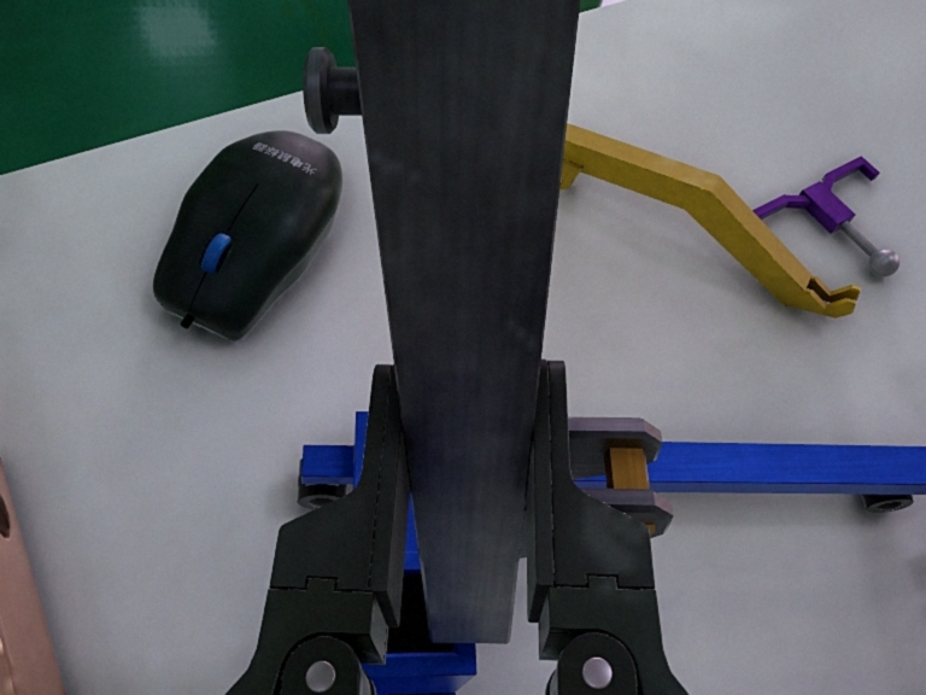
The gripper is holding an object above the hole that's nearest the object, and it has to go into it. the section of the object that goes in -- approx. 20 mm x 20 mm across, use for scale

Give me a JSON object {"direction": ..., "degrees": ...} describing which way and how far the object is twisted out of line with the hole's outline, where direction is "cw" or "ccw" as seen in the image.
{"direction": "cw", "degrees": 4.1}
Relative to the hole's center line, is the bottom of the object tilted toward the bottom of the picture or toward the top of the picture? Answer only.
down
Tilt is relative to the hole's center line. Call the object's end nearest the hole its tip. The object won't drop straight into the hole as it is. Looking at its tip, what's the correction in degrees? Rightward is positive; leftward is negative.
-8.8°
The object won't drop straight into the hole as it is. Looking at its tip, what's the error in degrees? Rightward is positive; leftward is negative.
+8.8°
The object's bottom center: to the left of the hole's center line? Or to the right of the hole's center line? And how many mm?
13 mm right
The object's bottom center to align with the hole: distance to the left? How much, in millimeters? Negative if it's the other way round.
13
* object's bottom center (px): (470, 604)
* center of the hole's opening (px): (414, 611)
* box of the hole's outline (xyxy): [373, 570, 455, 655]
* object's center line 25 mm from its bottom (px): (470, 565)
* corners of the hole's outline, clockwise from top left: (374, 571), (453, 570), (455, 653), (373, 655)
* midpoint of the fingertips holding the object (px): (469, 386)
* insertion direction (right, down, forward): [-0.14, 0.48, 0.86]
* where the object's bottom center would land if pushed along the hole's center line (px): (464, 612)
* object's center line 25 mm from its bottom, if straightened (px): (487, 582)
